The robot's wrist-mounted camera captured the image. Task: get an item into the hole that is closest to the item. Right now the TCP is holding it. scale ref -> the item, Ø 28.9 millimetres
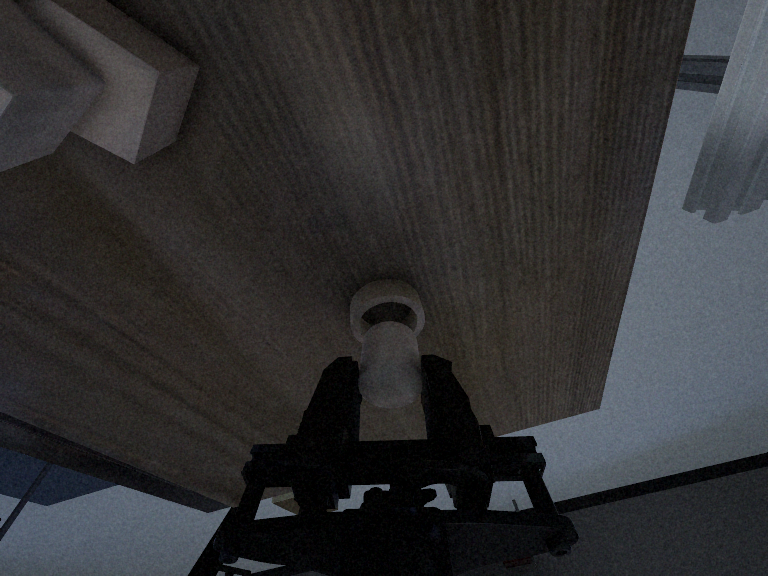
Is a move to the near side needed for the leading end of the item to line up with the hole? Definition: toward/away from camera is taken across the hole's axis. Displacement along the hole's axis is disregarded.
Yes
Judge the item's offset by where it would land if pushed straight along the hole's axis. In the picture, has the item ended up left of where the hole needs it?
Yes
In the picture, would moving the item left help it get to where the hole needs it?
No
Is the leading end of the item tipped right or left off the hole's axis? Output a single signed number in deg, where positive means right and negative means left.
+5
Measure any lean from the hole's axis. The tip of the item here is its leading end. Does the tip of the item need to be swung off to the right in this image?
No.
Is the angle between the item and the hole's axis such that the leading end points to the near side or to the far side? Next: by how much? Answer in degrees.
Far side, 13°
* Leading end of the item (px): (389, 343)
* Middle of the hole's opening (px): (388, 324)
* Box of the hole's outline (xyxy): [359, 302, 417, 344]
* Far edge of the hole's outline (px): (391, 343)
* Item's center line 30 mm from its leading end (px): (390, 385)
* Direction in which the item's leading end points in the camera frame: [0.01, -0.45, 0.89]
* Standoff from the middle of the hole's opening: 9.7 mm
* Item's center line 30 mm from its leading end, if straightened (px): (398, 394)
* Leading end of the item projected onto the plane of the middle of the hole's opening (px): (387, 330)
